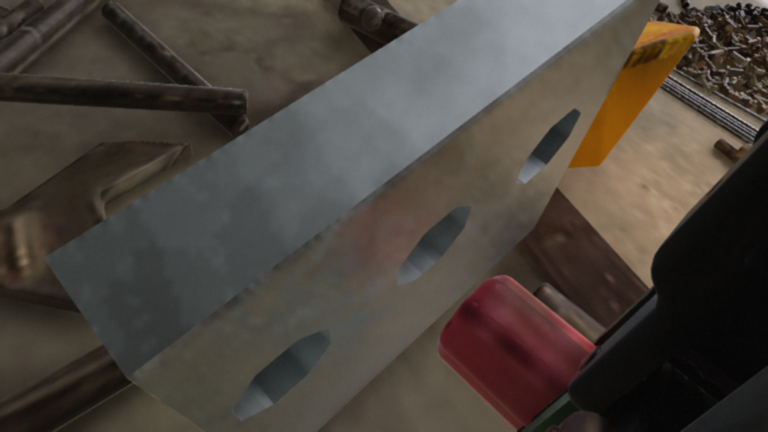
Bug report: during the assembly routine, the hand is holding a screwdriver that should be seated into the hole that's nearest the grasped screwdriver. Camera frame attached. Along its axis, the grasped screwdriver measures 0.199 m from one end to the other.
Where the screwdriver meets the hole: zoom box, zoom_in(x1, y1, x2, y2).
zoom_in(310, 92, 650, 432)
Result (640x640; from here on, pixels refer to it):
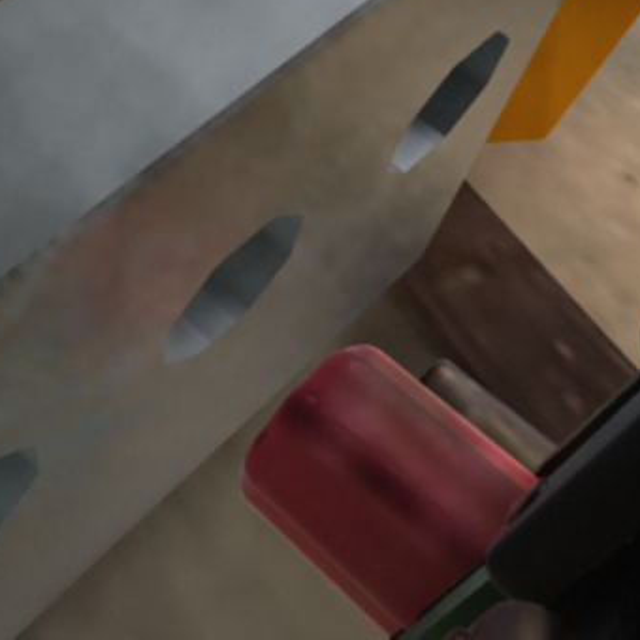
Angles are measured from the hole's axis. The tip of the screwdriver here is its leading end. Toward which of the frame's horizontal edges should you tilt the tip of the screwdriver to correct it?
Toward the top edge
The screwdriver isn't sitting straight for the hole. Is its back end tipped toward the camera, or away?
Toward
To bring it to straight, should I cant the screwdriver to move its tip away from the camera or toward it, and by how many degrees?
Tip toward the camera, 2°
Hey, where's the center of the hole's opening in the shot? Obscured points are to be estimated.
(234, 290)
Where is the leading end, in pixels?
(293, 409)
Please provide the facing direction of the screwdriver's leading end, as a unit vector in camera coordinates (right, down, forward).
[-0.70, -0.59, 0.39]
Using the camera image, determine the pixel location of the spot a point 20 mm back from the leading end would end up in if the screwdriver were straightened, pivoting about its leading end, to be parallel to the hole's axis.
(424, 533)
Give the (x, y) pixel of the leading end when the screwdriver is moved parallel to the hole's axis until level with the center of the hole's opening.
(202, 324)
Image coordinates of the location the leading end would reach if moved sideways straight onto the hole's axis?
(325, 373)
